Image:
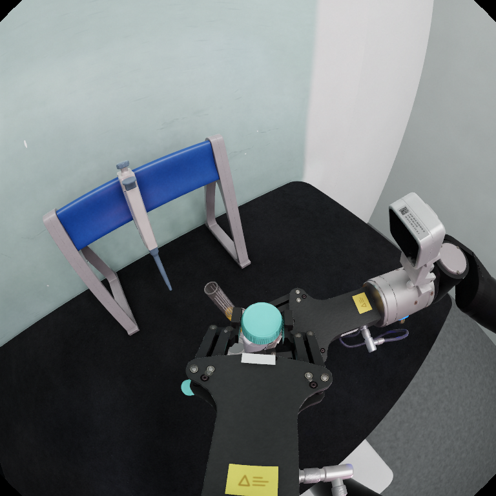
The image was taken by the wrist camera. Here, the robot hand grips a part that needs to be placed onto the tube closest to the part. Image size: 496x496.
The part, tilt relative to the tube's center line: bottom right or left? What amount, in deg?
0°
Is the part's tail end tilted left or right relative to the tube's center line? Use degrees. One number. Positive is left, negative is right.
0
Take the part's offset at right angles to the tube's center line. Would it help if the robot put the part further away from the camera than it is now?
Yes
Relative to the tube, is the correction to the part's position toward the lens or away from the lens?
Away from the lens
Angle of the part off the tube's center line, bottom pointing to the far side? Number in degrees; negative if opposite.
-3
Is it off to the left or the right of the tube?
right
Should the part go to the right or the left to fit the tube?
It should go to the left.
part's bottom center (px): [261, 325]
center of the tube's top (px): [256, 332]
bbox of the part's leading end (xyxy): [241, 308, 281, 344]
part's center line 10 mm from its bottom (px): [261, 321]
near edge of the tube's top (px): [254, 346]
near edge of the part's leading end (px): [259, 344]
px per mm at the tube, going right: 1.0
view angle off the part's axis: 22°
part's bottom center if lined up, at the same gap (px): [256, 323]
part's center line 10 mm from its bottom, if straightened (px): [261, 321]
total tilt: 3°
